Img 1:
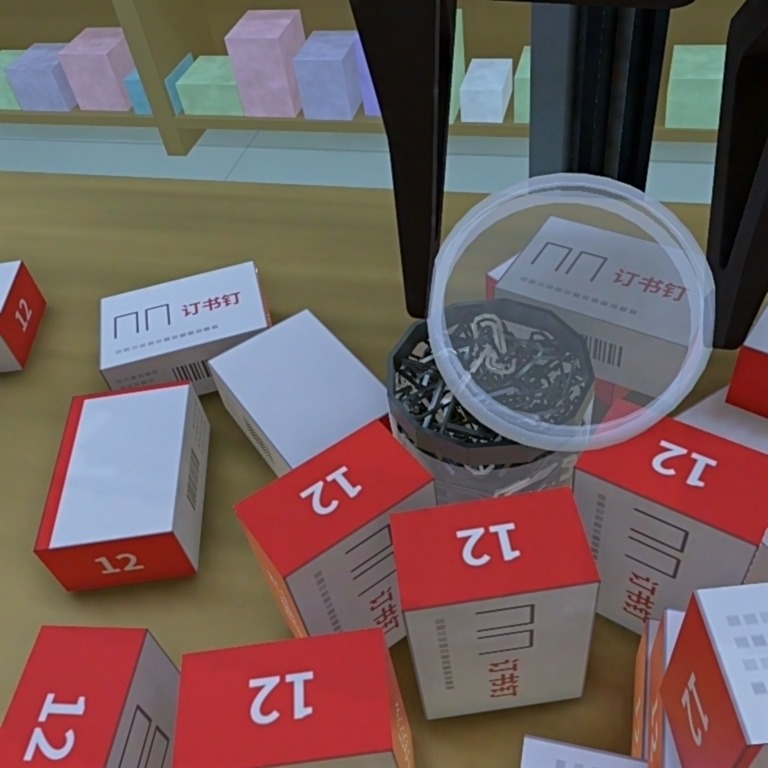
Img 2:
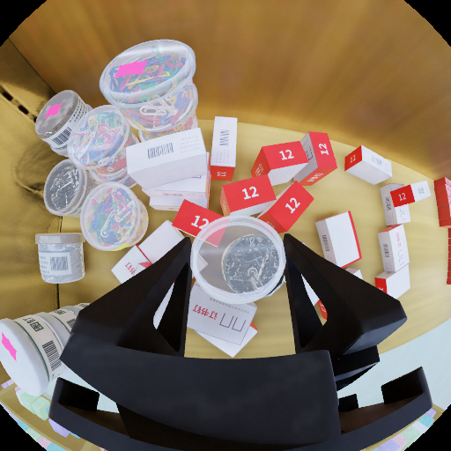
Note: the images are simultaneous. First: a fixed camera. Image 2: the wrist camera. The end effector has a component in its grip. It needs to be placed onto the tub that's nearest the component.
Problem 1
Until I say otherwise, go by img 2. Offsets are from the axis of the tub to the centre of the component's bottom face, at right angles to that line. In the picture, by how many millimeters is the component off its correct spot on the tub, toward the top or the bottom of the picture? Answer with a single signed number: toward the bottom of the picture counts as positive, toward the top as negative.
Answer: -7.6 mm

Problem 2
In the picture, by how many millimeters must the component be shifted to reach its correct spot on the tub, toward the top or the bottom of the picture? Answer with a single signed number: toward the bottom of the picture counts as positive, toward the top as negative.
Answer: +7.6 mm

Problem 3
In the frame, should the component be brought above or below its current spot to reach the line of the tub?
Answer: Below

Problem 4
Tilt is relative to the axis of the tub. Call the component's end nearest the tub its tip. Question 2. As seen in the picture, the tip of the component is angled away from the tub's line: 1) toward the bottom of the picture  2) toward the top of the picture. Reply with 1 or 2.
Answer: 1

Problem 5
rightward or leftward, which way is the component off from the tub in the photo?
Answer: leftward

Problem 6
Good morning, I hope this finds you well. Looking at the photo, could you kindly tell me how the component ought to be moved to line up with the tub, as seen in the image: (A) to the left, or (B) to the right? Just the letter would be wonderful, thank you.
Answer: B

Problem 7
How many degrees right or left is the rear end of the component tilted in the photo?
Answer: 6.1° left.

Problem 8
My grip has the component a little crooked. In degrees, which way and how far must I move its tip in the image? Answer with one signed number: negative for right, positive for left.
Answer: 6.1°
